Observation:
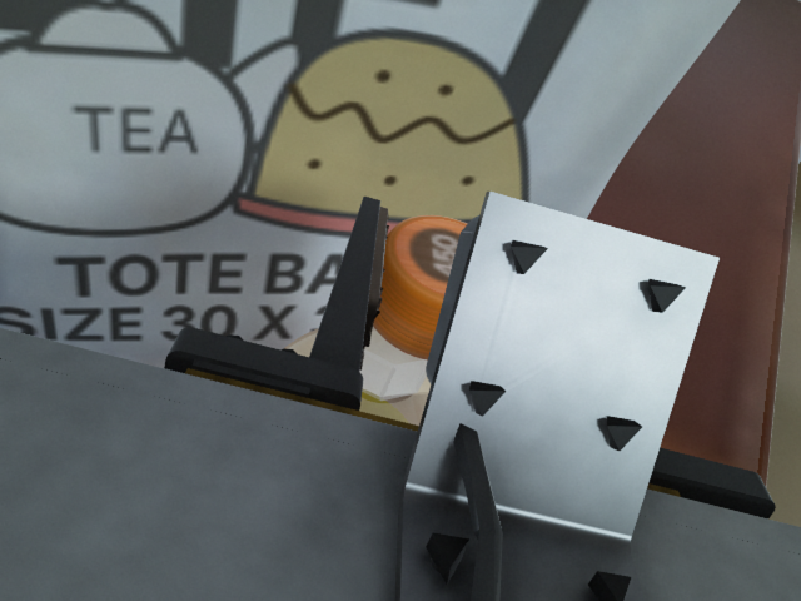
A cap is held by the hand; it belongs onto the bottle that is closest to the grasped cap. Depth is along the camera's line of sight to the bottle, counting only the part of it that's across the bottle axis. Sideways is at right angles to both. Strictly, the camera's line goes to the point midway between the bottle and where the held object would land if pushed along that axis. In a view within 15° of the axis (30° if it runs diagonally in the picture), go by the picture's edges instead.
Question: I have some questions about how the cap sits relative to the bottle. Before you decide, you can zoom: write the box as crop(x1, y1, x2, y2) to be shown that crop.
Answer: crop(280, 150, 580, 450)
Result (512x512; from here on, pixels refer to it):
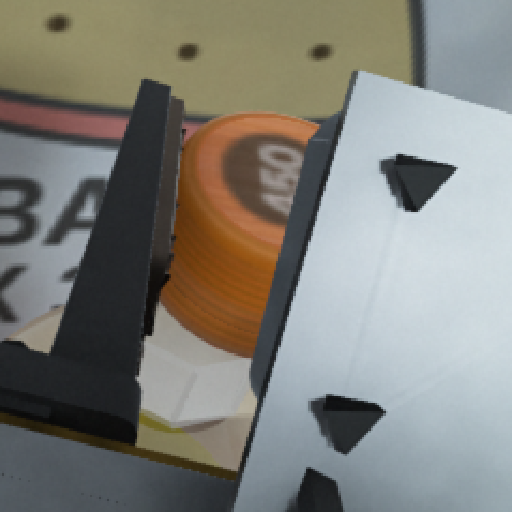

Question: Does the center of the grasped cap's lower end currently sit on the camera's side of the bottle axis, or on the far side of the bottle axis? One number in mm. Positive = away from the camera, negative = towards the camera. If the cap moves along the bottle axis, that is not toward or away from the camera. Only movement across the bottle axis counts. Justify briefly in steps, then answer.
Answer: Lower end at (251, 275), bottle at (199, 298)
Gap along the axis ≈ 6.2 mm
Pushed straight on, it lands at (239, 300)
Its miss has a component of 14.8 px away from the camera
Scale that way ≈ 5.39 px/mm
Offset = 14.8 / 5.39 = 2.7 mm
Final answer: 2.7

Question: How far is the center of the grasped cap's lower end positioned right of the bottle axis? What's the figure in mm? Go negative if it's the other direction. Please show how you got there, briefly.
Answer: Lower end at (251, 275), bottle at (199, 298)
Gap along the axis ≈ 6.2 mm
Pushed straight on, it lands at (239, 300)
Its miss has a component of 37.2 px right
Scale that way ≈ 6.87 px/mm
Offset = 37.2 / 6.87 = 5.4 mm
Final answer: 5.4

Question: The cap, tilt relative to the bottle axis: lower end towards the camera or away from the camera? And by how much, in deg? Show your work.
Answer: Lower end at (251, 275)
10 mm back along its center line: (272, 227)
If it were straight, that would be at (271, 233)
The difference has a component of 6.0 px away from the camera
At about 5.42 px/mm, that's 6.0 / 5.42 = 1.1 mm
Its tail end leans asin(1.1 / 10) = 6° that way, so its lower end points towards the camera
Final answer: Towards, 6°
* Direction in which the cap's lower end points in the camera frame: [-0.27, 0.67, 0.69]
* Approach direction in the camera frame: [-0.25, 0.59, 0.77]
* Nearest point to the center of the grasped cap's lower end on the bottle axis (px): (210, 273)
